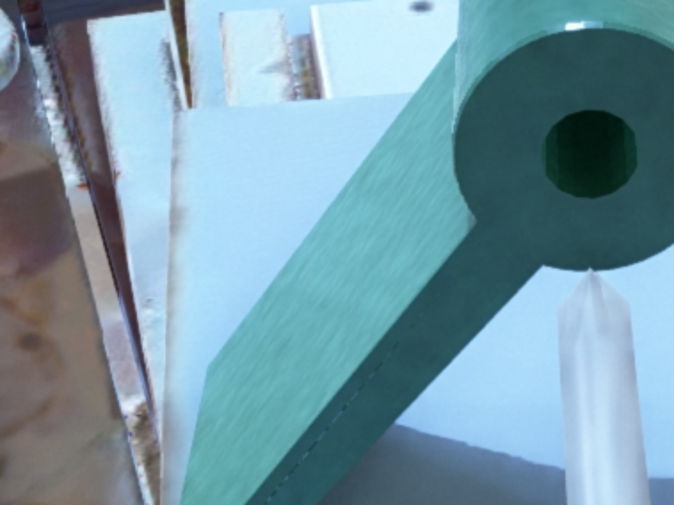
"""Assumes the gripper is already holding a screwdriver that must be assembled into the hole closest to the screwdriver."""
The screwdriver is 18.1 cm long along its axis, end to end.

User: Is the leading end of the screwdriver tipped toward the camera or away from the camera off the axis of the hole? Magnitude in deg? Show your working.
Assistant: If it were straight, the screwdriver would be seen about 32° from end-on
It's seen about 29° from end-on
Its tail end leans 32 - 29 = 3° toward the camera, so its leading end points away from the camera
=> Away, 3 degrees

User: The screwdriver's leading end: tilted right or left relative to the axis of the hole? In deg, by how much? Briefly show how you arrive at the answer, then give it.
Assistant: Leading end at (590, 273)
20 mm back along its center line: (602, 433)
If it were straight, that would be at (598, 444)
The difference has a component of 3.8 px right
At about 16.33 px/mm, that's 3.8 / 16.33 = 0.2 mm
Its tail end leans asin(0.2 / 20) = 1° that way, so its leading end points left
=> Left, 1 degree

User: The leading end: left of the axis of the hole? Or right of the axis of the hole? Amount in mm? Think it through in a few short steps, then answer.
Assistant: Leading end at (590, 273), hole at (590, 154)
Gap along the axis ≈ 22.6 mm
Pushed straight in, it lands at (583, 118)
Its miss has a component of 5.2 px left
Scale that way ≈ 12.93 px/mm
Offset = 5.2 / 12.93 = 0.4 mm
=> Left, 0.4 mm

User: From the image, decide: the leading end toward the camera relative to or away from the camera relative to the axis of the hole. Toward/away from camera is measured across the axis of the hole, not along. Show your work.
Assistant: Leading end at (590, 273), hole at (590, 154)
Gap along the axis ≈ 22.6 mm
Pushed straight in, it lands at (583, 118)
Its miss has a component of 37.1 px toward the camera
Scale that way ≈ 11.57 px/mm
Offset = 37.1 / 11.57 = 3.2 mm
=> Toward

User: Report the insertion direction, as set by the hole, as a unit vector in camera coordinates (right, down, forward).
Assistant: [0.03, -0.63, 0.77]

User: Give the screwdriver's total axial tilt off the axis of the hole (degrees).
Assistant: 3 degrees
